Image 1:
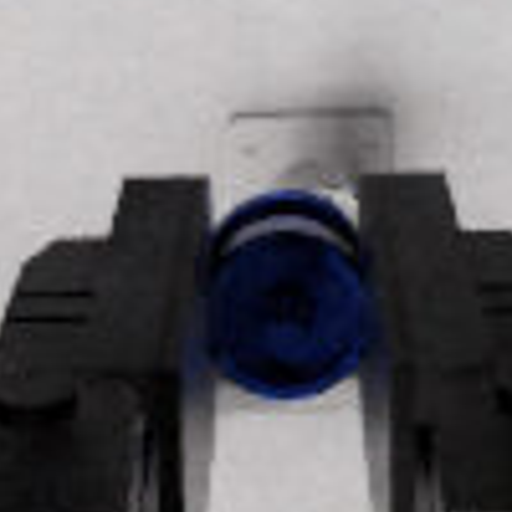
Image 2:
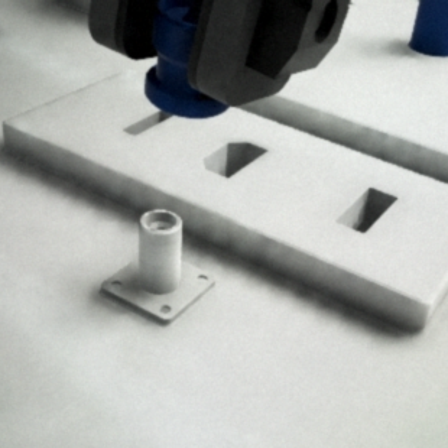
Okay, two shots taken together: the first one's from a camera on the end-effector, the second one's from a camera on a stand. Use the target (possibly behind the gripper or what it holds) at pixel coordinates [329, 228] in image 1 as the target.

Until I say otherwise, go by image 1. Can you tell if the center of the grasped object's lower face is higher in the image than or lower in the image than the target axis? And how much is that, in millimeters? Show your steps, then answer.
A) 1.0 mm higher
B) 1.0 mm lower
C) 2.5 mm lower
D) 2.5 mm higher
Leading end at [286, 273], target at [329, 228]
Gap along the axis ≈ 28.5 mm
Pushed straight on, it lands at [256, 204]
Its miss has a component of 25.4 px up in the image
Scale that way ≈ 10.19 px/mm
Offset = 25.4 / 10.19 = 2.5 mm
Final answer: D
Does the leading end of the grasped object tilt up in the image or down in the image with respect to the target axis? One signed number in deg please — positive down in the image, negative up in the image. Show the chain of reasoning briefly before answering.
Leading end at [286, 273]
20 mm back along its center line: [287, 335]
If it were straight, that would be at [313, 337]
The difference has a component of 2.5 px up in the image
At about 13.58 px/mm, that's 2.5 / 13.58 = 0.2 mm
Its tail end leans asin(0.2 / 20) = 1° that way, so its leading end points down in the image
Final answer: 1
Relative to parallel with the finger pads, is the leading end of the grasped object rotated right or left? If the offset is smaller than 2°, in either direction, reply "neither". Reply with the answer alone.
neither
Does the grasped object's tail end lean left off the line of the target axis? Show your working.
Leading end at [286, 273]
20 mm back along its center line: [287, 335]
If it were straight, that would be at [313, 337]
The difference has a component of 26.6 px left
At about 13.58 px/mm, that's 26.6 / 13.58 = 2.0 mm
Its tail end leans asin(2.0 / 20) = 6° that way, so its leading end points right
Final answer: yes
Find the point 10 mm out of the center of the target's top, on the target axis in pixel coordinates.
[342, 251]
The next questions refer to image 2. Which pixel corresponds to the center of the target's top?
[160, 220]
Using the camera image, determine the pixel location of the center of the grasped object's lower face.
[188, 97]
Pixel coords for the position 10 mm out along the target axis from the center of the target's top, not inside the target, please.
[161, 175]
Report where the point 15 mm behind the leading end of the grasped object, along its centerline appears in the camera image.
[199, 8]
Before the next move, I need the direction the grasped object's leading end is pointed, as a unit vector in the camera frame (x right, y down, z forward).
[-0.19, 0.76, 0.63]
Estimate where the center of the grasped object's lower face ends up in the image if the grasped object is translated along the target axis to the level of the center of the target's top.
[182, 240]
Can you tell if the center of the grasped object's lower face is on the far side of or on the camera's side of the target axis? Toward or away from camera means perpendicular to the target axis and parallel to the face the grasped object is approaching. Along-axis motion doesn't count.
camera's side
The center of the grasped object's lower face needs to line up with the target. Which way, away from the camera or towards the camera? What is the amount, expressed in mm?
away, 6.3 mm
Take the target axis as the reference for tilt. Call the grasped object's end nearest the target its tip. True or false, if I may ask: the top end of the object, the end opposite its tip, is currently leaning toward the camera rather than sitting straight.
True
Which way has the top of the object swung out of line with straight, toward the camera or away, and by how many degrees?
Toward the camera, 4°
